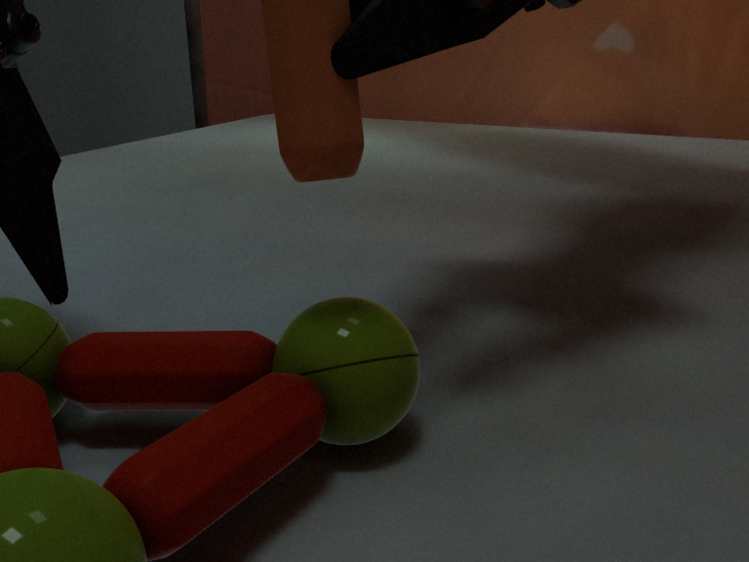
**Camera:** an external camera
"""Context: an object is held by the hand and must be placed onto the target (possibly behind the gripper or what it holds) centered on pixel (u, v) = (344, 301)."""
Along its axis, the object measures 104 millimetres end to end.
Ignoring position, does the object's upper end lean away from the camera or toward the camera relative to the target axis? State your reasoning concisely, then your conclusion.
If it were straight, the object would be seen about 69° from end-on
It's seen about 81° from end-on
Its upper end leans 81 - 69 = 12° away from the camera, so its lower end points toward the camera
=> away
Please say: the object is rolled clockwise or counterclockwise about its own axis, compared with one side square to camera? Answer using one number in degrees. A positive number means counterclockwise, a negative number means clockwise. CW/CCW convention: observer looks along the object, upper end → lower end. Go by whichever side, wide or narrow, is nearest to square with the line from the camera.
0
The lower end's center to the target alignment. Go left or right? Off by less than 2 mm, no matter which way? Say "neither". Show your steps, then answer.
Lower end at [340, 302], target at [344, 301]
Gap along the axis ≈ 3.1 mm
Pushed straight on, it lands at [340, 315]
Its miss has a component of 4.4 px left
Scale that way ≈ 4.49 px/mm
Offset = 4.4 / 4.49 = 1.0 mm
=> neither
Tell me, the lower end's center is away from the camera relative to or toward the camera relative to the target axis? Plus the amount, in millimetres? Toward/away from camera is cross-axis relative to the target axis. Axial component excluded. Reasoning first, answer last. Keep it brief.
Lower end at [340, 302], target at [344, 301]
Gap along the axis ≈ 3.1 mm
Pushed straight on, it lands at [340, 315]
Its miss has a component of 13.6 px toward the camera
Scale that way ≈ 1.66 px/mm
Offset = 13.6 / 1.66 = 8.2 mm
=> 8.2 mm toward
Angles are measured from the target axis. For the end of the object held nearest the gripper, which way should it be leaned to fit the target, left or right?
right
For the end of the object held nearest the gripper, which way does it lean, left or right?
left
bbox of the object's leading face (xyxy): [290, 290, 391, 316]
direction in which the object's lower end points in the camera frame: [0.11, 0.98, 0.14]
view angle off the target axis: 69°
